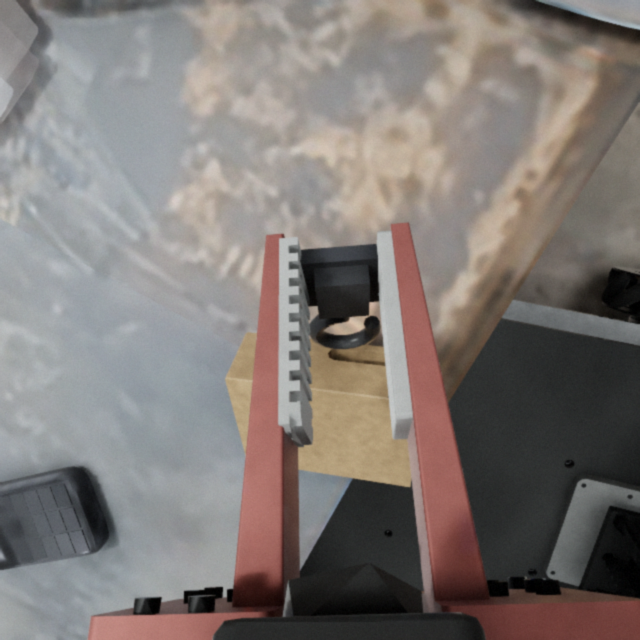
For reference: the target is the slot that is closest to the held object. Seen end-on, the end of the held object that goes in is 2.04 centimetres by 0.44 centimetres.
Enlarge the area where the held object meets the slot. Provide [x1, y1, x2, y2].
[230, 110, 530, 410]
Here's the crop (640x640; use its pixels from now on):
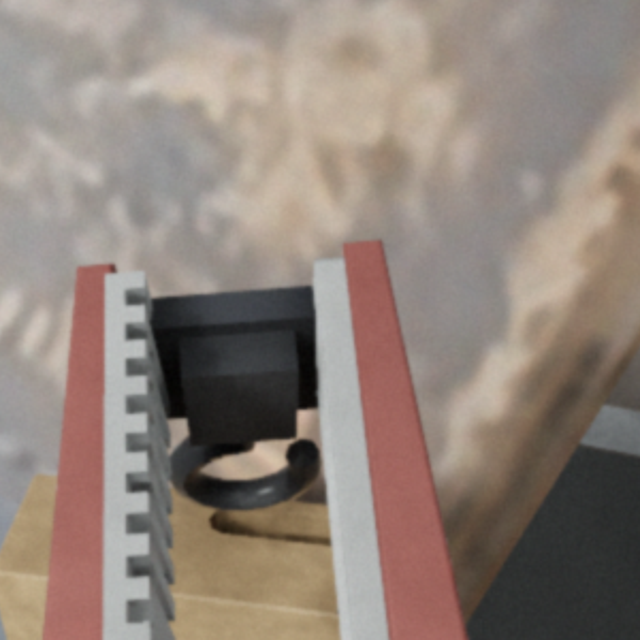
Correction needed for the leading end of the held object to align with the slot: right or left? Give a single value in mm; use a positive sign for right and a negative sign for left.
5
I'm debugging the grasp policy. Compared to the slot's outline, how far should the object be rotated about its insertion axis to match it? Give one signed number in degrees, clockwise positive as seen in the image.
13°
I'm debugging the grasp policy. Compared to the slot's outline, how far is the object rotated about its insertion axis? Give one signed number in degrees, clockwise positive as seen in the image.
-13°
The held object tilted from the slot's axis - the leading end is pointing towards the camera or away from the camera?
away
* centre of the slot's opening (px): [282, 527]
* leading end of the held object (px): [245, 502]
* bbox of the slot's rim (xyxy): [209, 508, 357, 546]
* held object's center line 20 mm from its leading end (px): [241, 429]
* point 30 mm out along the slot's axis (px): [283, 357]
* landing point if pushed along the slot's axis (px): [246, 528]
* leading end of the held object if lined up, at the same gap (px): [282, 501]
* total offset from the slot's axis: 5 mm
